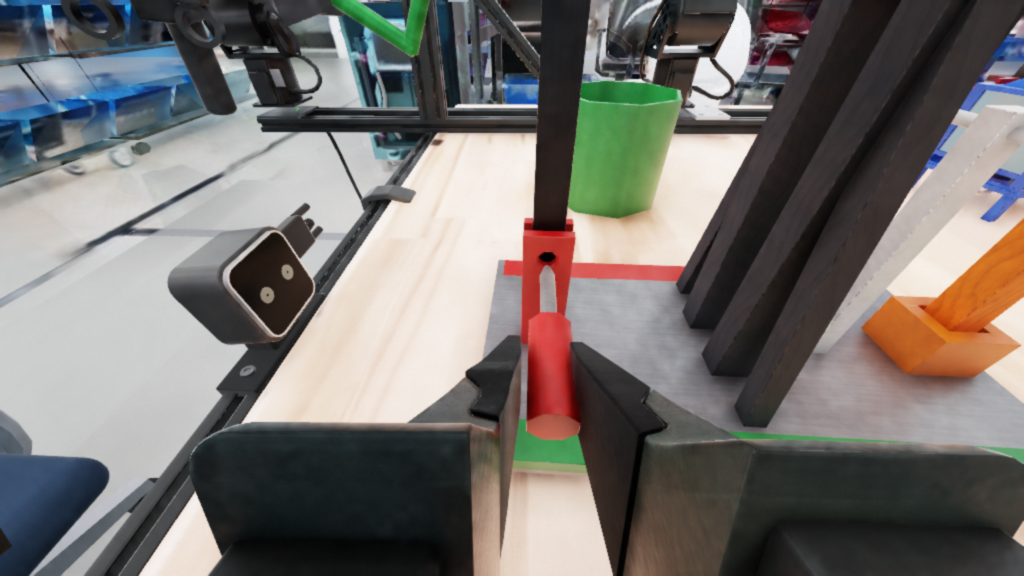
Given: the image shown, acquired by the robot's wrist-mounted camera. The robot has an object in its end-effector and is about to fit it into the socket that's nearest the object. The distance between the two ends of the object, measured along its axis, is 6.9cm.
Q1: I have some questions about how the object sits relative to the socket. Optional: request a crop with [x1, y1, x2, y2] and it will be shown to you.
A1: [500, 230, 610, 340]
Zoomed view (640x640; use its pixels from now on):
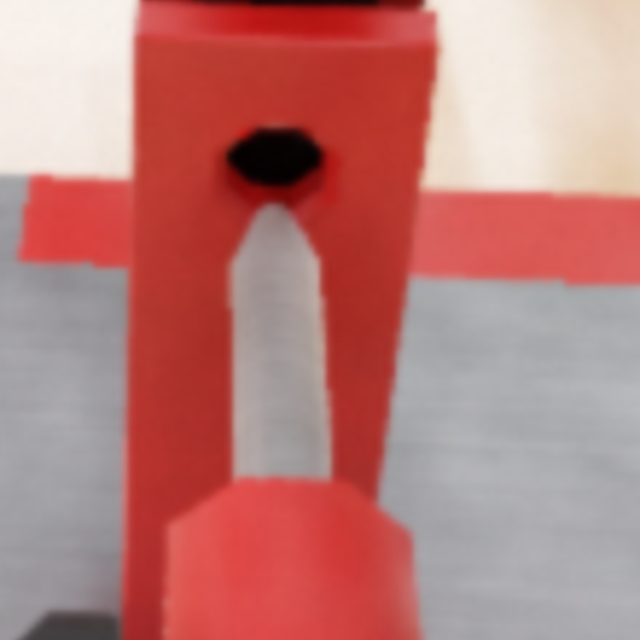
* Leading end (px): (273, 215)
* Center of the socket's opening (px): (276, 176)
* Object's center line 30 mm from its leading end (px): (284, 521)
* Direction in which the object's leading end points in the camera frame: [0.05, -0.66, 0.75]
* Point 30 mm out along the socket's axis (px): (283, 450)
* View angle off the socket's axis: 36 degrees
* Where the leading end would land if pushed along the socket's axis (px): (271, 148)
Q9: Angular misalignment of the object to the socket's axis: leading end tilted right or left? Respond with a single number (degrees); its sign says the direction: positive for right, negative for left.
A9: -1
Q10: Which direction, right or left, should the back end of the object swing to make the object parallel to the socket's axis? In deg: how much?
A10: Left, 1 degree
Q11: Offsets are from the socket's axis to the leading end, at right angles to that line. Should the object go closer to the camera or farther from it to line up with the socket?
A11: Farther
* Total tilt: 1 degree
